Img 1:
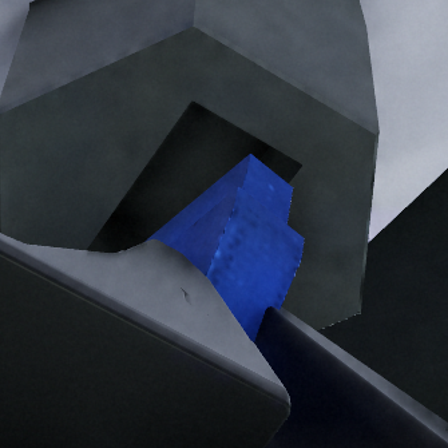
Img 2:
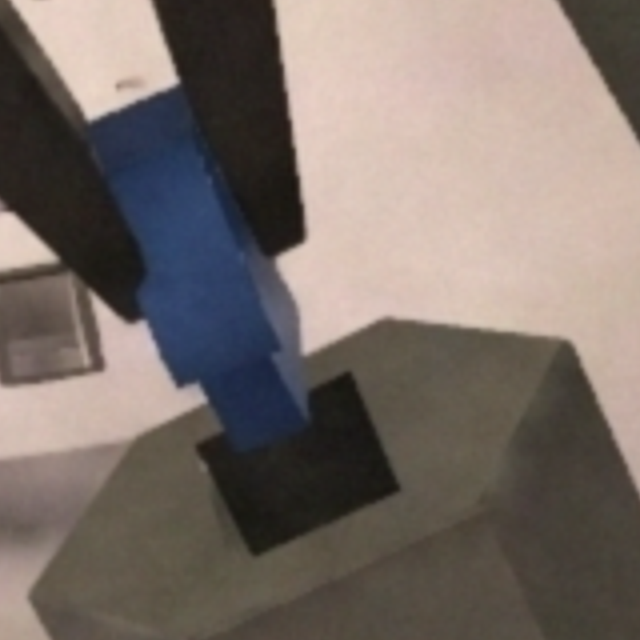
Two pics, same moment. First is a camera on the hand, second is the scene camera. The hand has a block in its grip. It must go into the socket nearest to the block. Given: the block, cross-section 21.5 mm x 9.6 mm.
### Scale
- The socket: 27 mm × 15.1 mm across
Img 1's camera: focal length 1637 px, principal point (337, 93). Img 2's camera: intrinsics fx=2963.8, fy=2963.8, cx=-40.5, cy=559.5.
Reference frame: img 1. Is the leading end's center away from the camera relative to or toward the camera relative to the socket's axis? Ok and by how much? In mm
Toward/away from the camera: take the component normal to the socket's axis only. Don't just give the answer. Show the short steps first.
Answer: Img 1: leading end at (216, 216), socket at (184, 217)
Img 2: leading end at (268, 379), socket at (292, 466)
Let g be the gap along the axis, d the offset away from img 1's camera, and s the offset to the right in img 1
s ≈ 3.6 mm
In img 1 it looks -0.5 mm out along the axis: 0.52 g + 0.86 d - 0.02 s = -0.5
In img 2 it looks 7.5 mm out along the axis: 0.92 g - 0.36 d + 0.18 s = 7.5
Solving: g = 5.9 mm, d = -4.0 mm
So: toward, 4.0 mm

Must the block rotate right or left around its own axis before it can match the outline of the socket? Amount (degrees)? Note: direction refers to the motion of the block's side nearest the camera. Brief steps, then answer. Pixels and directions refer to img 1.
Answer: Across its leading end, its midline runs from (194, 199) to (237, 232)
Matched to the socket, that would run from (191, 202) to (240, 229)
So it's rolled about 10° right
So: left, 10 degrees

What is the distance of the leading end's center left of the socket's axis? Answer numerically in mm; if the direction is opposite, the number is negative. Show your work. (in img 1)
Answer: Leading end at (216, 216), socket at (184, 217)
Gap along the axis ≈ 5.9 mm
Pushed straight in, it lands at (218, 189)
Its miss has a component of 31.0 px right
Scale that way ≈ 8.62 px/mm
Offset = 31.0 / 8.62 = 3.6 mm
So: -3.6

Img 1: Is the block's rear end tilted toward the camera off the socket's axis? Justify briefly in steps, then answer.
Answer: Leading end at (216, 216)
10 mm back along its center line: (204, 273)
If it were straight, that would be at (213, 264)
The difference has a component of 11.0 px away from the camera
At about 7.87 px/mm, that's 11.0 / 7.87 = 1.4 mm
Its rear end leans asin(1.4 / 10) = 8° that way, so its leading end points toward the camera
So: no

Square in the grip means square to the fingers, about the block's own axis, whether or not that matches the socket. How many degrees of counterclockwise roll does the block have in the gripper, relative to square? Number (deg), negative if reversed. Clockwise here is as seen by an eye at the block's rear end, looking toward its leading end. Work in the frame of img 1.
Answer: -10

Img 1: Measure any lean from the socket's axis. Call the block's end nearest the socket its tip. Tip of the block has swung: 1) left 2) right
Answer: 2

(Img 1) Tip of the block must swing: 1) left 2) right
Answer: 1
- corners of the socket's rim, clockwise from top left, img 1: (192, 100), (303, 164), (178, 327), (70, 269)
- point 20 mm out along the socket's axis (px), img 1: (175, 315)
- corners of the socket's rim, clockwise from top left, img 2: (194, 444), (350, 370), (402, 490), (230, 570)
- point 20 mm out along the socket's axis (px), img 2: (192, 264)
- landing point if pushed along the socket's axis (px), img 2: (296, 436)

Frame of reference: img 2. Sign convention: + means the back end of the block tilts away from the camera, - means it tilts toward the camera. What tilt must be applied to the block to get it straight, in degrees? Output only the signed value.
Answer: +10

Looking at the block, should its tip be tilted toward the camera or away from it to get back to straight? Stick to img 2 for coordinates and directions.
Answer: toward

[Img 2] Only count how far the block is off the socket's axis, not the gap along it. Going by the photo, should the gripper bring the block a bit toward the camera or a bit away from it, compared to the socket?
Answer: A bit toward the camera, 5.3 mm.
